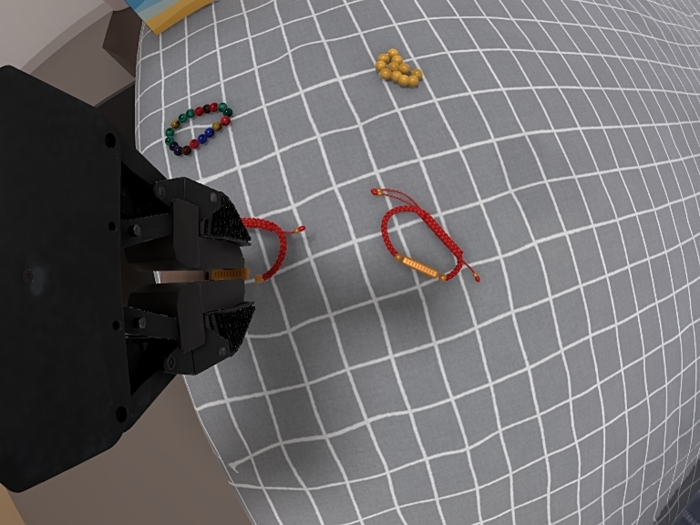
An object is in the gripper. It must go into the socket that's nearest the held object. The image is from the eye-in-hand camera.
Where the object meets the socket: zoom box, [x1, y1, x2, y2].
[160, 230, 260, 330]
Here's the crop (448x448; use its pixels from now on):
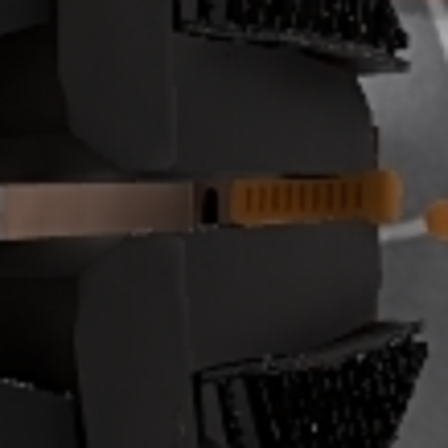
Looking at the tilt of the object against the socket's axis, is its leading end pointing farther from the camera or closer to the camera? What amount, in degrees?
20 degrees farther
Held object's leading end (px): (236, 200)
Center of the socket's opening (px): (210, 216)
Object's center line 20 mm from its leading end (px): (337, 197)
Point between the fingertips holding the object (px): (345, 197)
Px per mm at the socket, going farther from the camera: 3.0
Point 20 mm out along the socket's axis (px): (334, 215)
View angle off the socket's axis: 63 degrees
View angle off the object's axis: 45 degrees
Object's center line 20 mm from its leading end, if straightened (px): (362, 198)
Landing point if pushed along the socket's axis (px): (210, 200)
